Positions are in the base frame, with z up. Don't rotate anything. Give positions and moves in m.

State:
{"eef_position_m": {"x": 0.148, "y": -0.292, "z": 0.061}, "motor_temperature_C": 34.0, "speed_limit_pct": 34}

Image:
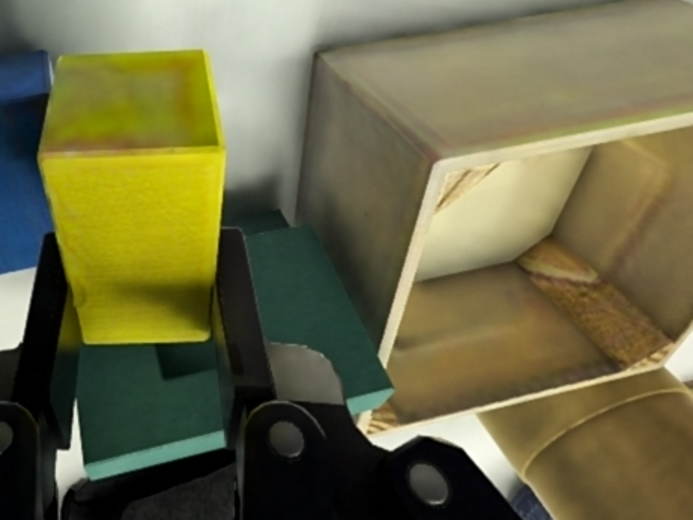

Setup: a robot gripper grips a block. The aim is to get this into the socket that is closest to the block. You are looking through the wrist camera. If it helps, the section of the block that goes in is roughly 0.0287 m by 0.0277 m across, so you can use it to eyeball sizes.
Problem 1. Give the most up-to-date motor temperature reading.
34.0 C
